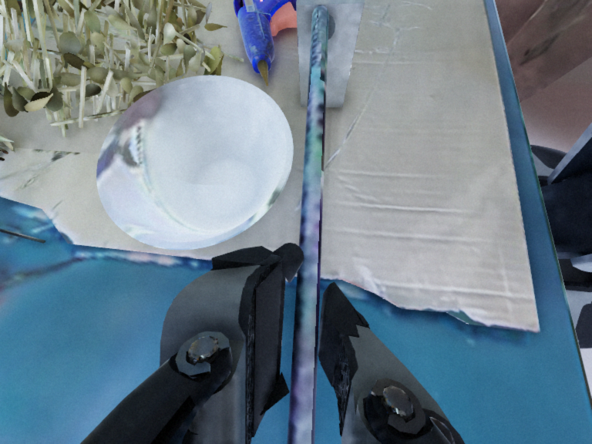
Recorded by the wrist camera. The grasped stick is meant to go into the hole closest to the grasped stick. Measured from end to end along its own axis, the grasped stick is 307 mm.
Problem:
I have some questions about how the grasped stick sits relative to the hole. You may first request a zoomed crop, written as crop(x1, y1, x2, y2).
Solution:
crop(270, 0, 370, 100)
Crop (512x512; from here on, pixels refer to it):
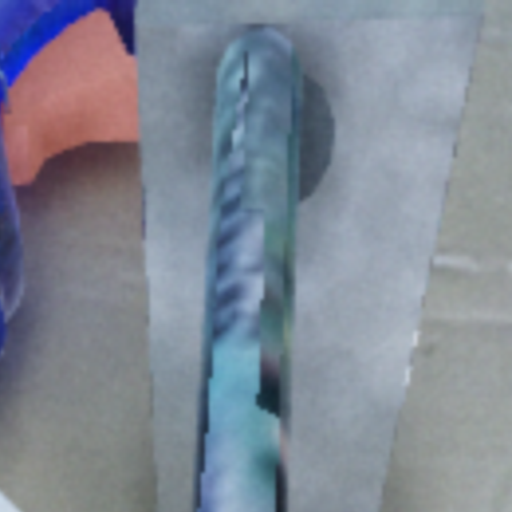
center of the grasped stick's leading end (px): (258, 84)
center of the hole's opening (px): (274, 144)
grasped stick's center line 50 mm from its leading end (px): (242, 439)
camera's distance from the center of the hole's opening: 17.8 cm
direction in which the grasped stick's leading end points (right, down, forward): [0.06, -0.98, 0.18]
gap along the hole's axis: 3.0 mm
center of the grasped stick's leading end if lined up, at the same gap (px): (274, 161)
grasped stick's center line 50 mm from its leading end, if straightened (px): (239, 407)
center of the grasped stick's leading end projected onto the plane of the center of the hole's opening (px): (259, 66)

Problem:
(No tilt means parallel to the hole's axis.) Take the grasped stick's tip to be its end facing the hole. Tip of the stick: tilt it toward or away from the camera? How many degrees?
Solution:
Away, 4°

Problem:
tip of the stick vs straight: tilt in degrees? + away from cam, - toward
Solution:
-4°

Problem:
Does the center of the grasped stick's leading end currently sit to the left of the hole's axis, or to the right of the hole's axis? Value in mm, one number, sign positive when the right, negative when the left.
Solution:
-2.4

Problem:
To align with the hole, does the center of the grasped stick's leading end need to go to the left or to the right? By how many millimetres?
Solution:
right, 2.4 mm

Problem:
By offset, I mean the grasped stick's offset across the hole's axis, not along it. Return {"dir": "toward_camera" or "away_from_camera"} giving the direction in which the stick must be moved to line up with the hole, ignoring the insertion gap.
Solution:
{"dir": "away_from_camera"}

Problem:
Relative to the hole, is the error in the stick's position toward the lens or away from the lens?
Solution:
Toward the lens
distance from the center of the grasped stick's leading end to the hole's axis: 8.0 mm
